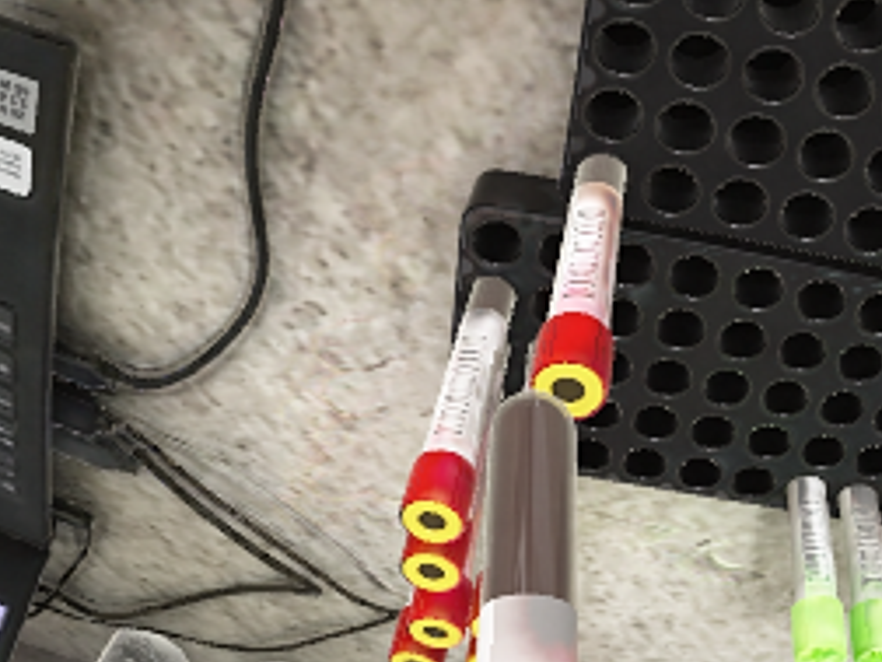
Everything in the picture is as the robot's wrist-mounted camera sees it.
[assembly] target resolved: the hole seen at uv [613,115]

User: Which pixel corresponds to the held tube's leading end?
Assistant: (533, 399)
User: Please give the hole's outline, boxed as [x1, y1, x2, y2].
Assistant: [585, 90, 640, 139]
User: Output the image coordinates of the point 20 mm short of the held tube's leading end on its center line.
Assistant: (530, 515)
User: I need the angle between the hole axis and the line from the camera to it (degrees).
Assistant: 23.9
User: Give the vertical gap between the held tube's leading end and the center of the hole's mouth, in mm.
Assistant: 114.3
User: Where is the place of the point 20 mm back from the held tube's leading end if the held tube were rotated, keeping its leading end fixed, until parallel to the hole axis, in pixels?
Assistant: (515, 497)
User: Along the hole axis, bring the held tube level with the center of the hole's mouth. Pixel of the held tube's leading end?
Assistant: (592, 96)
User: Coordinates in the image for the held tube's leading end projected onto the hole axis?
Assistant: (568, 426)
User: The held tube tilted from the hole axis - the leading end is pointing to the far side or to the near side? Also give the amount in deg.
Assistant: 9.7° to the near side
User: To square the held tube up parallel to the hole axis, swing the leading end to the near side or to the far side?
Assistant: Far side
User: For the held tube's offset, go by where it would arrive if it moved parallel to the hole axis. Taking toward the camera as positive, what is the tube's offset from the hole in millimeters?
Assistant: 4.2 mm
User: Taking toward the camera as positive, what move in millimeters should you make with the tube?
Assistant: -4.2 mm
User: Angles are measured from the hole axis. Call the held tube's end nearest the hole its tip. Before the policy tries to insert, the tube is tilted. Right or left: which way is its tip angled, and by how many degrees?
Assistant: Left, 7.0 degrees
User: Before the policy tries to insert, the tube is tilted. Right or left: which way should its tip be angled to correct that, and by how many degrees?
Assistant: Right, 7.0 degrees
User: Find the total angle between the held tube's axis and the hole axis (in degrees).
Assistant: 12.0
